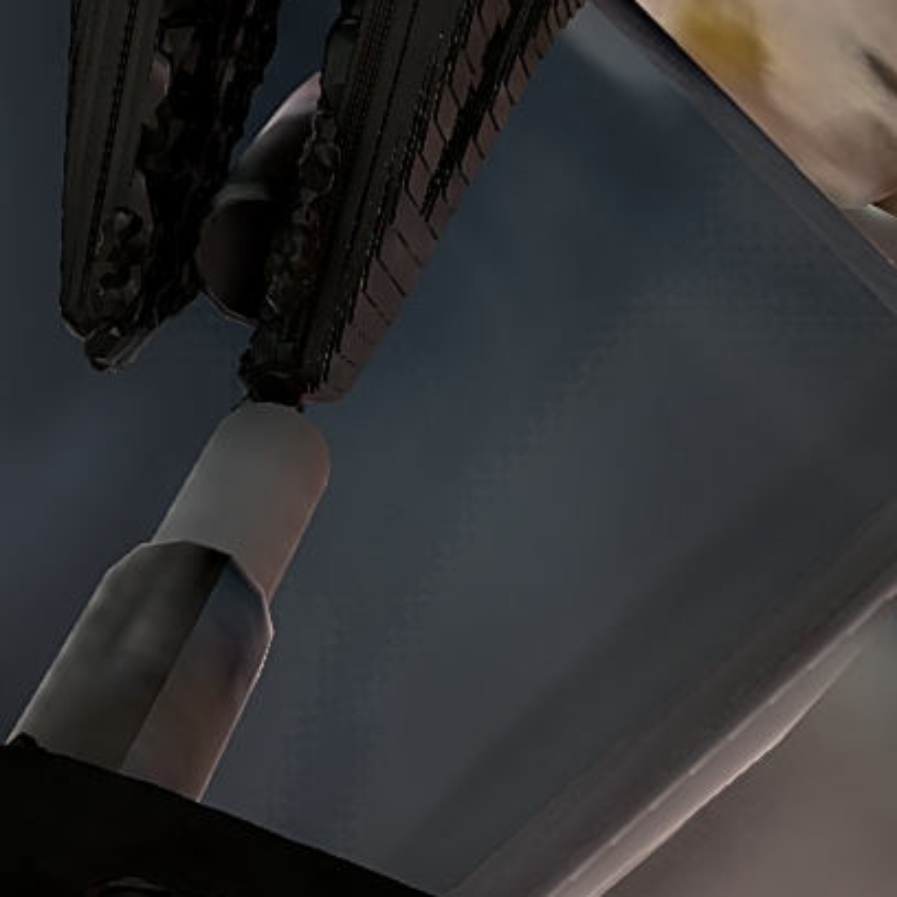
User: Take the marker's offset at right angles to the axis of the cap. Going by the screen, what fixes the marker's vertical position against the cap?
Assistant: Bring it higher
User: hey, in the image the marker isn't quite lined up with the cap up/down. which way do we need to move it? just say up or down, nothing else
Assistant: up
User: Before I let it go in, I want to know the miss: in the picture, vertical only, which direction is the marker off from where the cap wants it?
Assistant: Down
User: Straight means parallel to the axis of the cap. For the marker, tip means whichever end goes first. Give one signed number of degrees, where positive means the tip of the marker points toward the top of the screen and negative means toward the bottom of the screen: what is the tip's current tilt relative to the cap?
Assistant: -2.2
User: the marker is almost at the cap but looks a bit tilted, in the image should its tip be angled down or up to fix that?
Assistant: its tip should be angled up.
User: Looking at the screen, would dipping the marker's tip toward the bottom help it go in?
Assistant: No
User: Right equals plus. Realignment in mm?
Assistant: -5.4 mm
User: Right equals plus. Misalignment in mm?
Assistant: 5.4 mm
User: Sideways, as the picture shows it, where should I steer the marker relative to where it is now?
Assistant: Further left
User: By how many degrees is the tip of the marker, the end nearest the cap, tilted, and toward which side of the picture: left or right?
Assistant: 3.6° to the left
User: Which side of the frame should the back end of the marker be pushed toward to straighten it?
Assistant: Left
